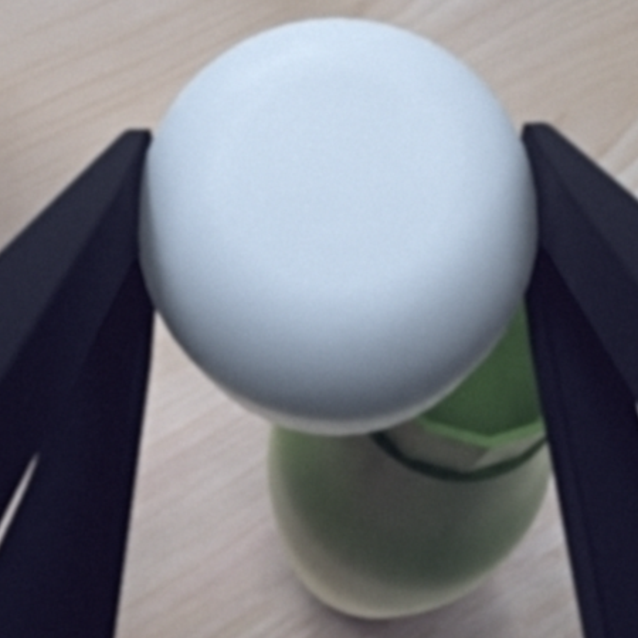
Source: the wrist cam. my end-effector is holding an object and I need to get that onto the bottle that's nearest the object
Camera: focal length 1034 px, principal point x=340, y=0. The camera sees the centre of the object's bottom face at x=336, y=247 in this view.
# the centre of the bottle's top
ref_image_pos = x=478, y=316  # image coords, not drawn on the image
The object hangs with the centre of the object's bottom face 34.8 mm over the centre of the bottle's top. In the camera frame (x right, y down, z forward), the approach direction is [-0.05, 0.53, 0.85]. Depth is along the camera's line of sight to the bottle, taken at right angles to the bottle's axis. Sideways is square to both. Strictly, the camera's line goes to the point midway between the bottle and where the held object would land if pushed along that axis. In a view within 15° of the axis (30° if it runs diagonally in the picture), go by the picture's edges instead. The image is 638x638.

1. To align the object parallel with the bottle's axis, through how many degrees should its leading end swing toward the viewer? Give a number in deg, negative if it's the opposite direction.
6

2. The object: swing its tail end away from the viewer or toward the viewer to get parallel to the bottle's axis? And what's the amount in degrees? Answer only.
away, 6 degrees

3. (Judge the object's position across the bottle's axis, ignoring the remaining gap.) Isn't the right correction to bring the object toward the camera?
No

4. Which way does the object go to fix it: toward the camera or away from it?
Away from the camera, 10 mm.

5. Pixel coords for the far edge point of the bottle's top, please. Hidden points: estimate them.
x=515, y=210

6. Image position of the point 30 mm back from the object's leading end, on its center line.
x=341, y=180

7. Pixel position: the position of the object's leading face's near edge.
x=262, y=419

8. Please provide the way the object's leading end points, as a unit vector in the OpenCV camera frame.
[-0.02, 0.44, 0.90]

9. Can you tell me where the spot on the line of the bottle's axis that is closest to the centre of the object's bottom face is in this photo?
x=524, y=241

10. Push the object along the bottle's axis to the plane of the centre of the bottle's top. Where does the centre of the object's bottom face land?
x=324, y=322
